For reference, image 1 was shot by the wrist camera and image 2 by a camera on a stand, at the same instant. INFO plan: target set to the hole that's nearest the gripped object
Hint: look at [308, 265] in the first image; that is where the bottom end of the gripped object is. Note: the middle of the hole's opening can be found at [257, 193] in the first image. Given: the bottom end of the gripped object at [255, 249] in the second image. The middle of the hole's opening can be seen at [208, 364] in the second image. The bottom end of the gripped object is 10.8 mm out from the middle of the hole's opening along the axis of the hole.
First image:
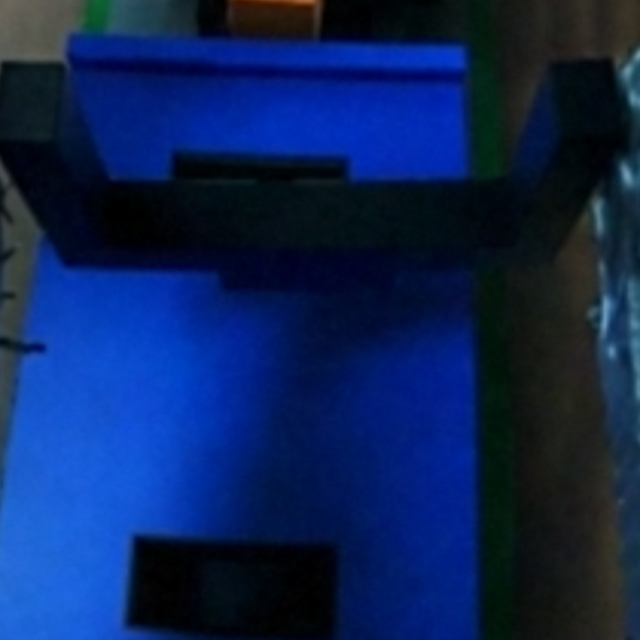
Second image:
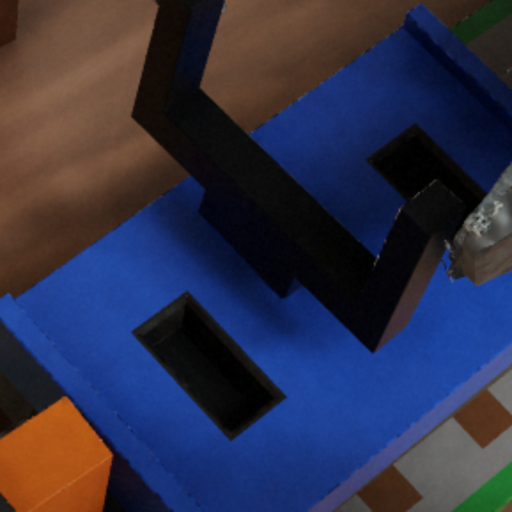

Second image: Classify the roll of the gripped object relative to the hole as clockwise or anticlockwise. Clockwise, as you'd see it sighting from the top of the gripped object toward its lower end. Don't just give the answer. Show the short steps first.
Across its lower end, its midline runs from [213, 208] to [298, 291]
Matched to the hole, that would run from [215, 206] to [296, 292]
So it's rolled about 2° anticlockwise
So: Anticlockwise
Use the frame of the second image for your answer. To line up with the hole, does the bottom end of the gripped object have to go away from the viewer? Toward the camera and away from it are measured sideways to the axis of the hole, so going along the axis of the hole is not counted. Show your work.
The second image: lower end at [255, 249], hole at [208, 364]
The first image: lower end at [308, 265], hole at [257, 193]
Let g be the gap along the axis, d the offset away from the second image's camera, and s the offset to the right in the second image
s ≈ 2.6 mm
In the second image it looks 19.2 mm out along the axis: 0.45 g + 0.89 d - 0.01 s = 19.2
In the first image it looks -9.0 mm out along the axis: 0.45 g - 0.79 d - 0.42 s = -9.0
Solving: g = 10.8 mm, d = 16.2 mm
So: No
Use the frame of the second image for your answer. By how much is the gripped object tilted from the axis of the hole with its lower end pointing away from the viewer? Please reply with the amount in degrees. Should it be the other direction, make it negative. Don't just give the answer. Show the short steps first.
Lower end at [255, 249]
30 mm back along its center line: [294, 143]
If it were straight, that would be at [282, 150]
The difference has a component of 9.7 px away from the viewer
At about 5.79 px/mm, that's 9.7 / 5.79 = 1.7 mm
Its top leans asin(1.7 / 30) = 3° that way, so its lower end points toward the viewer
So: -3
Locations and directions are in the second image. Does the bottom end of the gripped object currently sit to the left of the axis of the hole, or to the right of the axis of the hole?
Right
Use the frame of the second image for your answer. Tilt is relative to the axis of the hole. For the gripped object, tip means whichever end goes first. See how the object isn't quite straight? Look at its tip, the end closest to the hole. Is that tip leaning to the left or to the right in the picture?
Left
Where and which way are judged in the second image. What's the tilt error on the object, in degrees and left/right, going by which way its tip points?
3° left
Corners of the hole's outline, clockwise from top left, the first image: [178, 157], [340, 163], [339, 230], [171, 222]
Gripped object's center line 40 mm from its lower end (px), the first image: [306, 118]
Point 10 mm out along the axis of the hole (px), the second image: [215, 336]
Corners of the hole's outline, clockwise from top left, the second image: [140, 333], [186, 298], [277, 396], [231, 432]
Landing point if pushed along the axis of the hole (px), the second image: [246, 281]
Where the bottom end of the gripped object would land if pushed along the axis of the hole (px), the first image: [307, 298]
